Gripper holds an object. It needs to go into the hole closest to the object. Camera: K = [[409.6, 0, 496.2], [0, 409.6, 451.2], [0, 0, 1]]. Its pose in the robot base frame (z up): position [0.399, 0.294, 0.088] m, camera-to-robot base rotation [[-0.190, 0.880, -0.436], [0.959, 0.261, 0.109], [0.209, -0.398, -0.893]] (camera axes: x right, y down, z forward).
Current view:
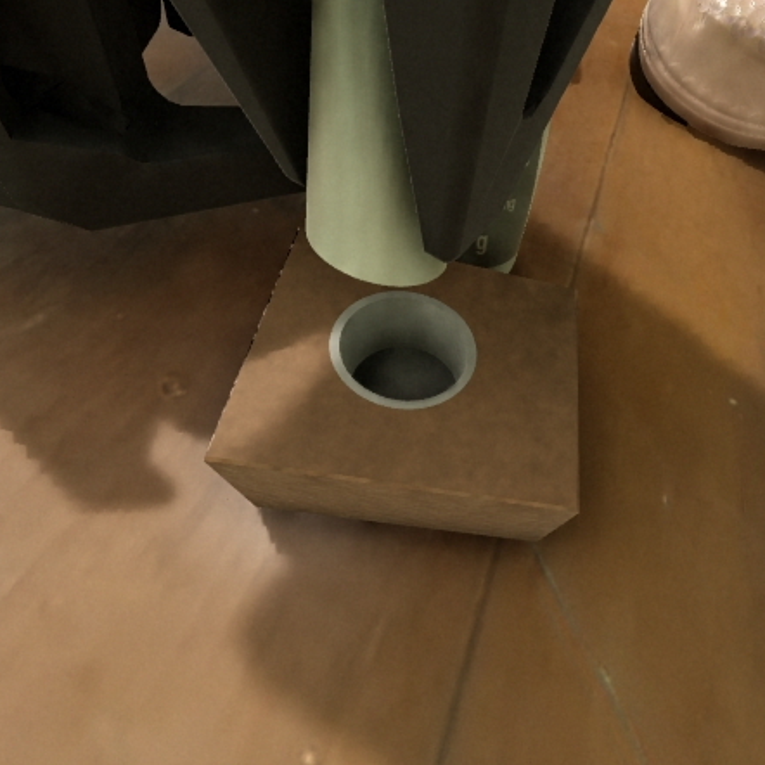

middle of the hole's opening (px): [405, 346]
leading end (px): [380, 245]
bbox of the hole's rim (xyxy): [339, 297, 467, 400]
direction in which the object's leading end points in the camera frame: [-0.30, 0.57, 0.77]
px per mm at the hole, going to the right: 5.6
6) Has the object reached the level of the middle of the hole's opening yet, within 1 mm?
no
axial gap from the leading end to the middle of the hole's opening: 23.6 mm
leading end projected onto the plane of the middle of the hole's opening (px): [386, 357]
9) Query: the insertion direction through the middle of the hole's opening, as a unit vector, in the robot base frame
[0.00, 0.00, -1.00]
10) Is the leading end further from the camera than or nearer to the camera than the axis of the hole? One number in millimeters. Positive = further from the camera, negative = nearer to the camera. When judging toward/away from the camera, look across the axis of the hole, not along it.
-2.6
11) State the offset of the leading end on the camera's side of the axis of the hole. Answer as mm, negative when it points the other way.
2.6
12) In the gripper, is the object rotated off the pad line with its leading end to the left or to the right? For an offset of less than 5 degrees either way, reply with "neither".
neither
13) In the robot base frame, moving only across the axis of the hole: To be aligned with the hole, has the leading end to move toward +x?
no
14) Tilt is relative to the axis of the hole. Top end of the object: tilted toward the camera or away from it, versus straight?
Away
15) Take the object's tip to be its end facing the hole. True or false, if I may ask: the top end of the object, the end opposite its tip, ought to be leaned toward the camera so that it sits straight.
True
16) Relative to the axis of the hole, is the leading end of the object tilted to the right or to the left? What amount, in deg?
left, 6.9 degrees
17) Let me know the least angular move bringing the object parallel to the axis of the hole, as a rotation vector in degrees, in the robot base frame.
[3, 13, 0]
